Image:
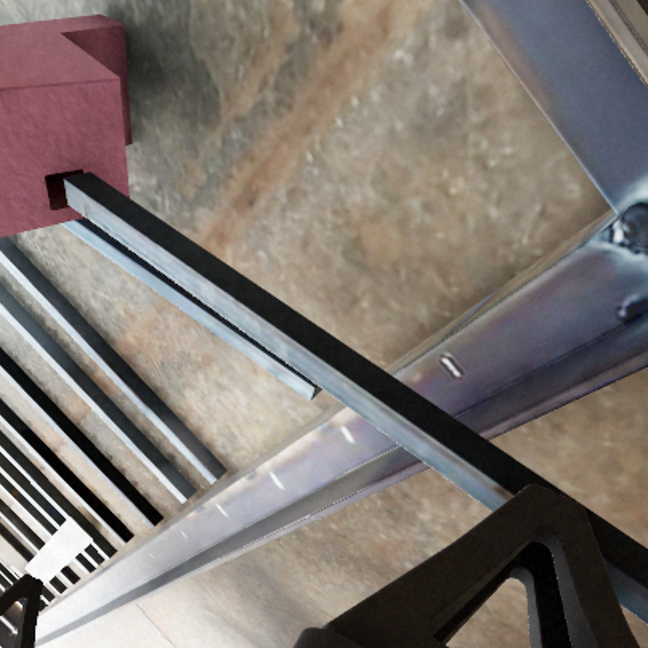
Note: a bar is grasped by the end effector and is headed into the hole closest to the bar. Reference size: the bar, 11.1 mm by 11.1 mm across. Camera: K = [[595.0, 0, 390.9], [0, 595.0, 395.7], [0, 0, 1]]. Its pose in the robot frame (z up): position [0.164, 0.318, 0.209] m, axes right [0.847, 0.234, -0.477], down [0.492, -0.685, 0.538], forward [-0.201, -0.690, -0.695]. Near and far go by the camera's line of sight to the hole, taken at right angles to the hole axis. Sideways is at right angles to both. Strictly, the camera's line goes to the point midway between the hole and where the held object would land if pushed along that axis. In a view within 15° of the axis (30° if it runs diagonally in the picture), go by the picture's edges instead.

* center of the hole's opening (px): [67, 189]
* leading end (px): [79, 188]
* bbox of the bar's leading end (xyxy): [62, 170, 94, 205]
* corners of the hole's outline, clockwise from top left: [44, 175], [83, 168], [88, 203], [51, 211]
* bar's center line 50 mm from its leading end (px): [163, 247]
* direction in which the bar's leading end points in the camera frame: [-0.77, -0.53, 0.35]
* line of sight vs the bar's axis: 37.4°
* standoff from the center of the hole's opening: 7.1 mm
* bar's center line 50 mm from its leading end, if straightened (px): [154, 256]
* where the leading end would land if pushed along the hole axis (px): [69, 179]
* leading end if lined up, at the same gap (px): [76, 198]
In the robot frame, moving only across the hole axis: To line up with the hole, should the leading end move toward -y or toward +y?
-y
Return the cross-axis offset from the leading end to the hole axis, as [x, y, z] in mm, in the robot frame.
[-0.3, -4.2, 1.3]
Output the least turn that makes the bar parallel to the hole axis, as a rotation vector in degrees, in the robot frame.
[1, -4, -3]
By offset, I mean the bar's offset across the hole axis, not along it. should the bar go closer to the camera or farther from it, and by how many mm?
farther from the camera, 2.6 mm
